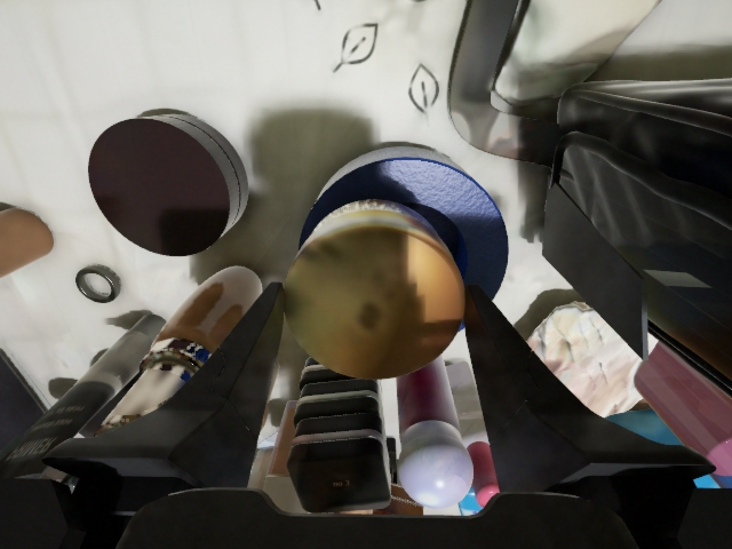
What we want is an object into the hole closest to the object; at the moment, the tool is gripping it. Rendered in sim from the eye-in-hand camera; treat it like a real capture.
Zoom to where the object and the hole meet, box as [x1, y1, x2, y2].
[160, 80, 520, 440]
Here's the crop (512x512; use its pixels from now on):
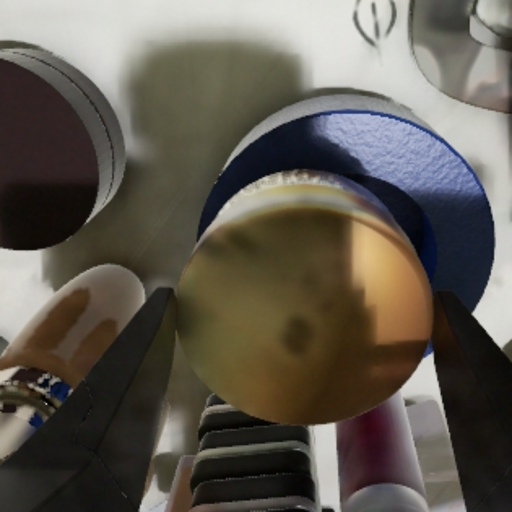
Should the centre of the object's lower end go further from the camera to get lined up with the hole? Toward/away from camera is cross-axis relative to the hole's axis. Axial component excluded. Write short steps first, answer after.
Leading end at [304, 268], hole at [343, 263]
Gap along the axis ≈ 24.8 mm
Pushed straight in, it lands at [304, 239]
Its miss has a component of 26.4 px nearer to the camera
Scale that way ≈ 2.36 px/mm
Offset = 26.4 / 2.36 = 11.2 mm
=> yes
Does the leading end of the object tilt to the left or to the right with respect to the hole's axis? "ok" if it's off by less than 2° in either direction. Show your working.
Leading end at [304, 268]
30 mm back along its center line: [303, 311]
If it were straight, that would be at [303, 314]
The difference has a component of 0.8 px to the right
At about 3.47 px/mm, that's 0.8 / 3.47 = 0.2 mm
Its back end leans asin(0.2 / 30) = 0° that way
=> ok
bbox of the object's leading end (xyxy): [203, 168, 404, 352]
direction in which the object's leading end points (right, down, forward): [0.02, -0.43, 0.90]
